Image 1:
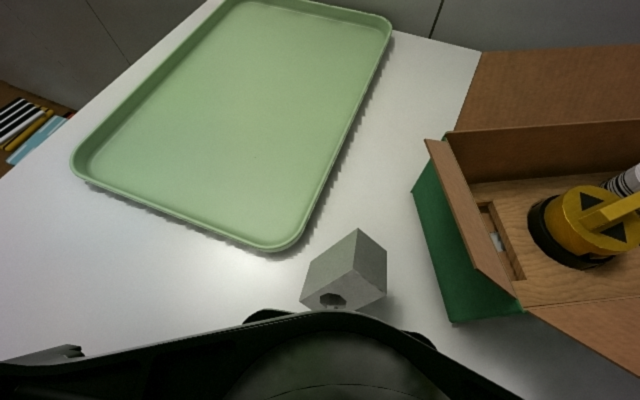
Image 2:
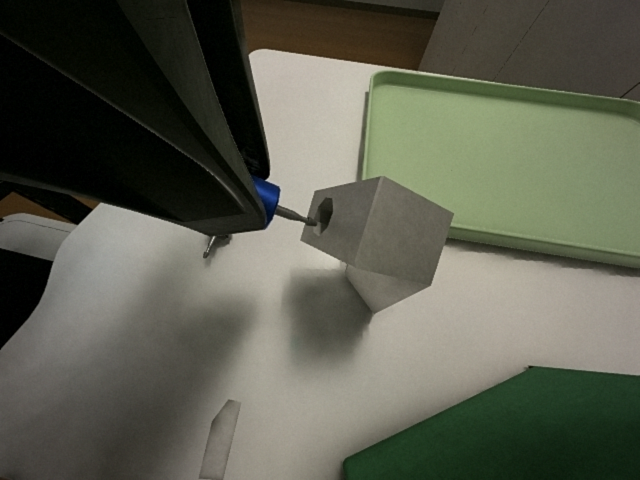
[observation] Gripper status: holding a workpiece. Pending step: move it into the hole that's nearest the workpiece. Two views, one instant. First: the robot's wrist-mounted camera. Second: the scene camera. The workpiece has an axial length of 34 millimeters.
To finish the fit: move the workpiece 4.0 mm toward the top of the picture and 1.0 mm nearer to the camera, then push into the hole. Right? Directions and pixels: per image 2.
Yes. It's already straight, so go ahead.
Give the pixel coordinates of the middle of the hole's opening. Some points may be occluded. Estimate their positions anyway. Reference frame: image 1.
(332, 301)
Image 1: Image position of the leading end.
(336, 307)
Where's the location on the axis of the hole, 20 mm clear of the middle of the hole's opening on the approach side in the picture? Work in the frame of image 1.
(327, 333)
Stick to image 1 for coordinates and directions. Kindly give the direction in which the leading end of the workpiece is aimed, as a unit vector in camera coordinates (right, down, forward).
[0.22, -0.54, 0.81]
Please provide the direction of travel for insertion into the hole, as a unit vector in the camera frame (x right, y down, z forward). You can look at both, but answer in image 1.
[0.20, -0.56, 0.80]
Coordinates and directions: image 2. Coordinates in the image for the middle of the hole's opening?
(322, 216)
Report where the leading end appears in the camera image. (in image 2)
(316, 224)
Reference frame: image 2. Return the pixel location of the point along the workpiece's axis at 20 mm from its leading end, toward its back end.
(271, 208)
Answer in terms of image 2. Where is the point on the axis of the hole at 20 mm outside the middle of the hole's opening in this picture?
(276, 200)
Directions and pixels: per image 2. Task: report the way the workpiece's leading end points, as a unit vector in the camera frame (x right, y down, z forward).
[0.86, 0.28, 0.43]
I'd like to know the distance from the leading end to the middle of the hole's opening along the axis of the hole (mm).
0.9 mm
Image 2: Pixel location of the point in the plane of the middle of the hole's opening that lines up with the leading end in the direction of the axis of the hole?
(318, 225)
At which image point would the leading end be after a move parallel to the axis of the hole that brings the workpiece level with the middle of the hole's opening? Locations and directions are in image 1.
(336, 306)
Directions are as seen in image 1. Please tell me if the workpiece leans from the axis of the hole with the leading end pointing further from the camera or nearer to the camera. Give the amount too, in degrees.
Further, 1°
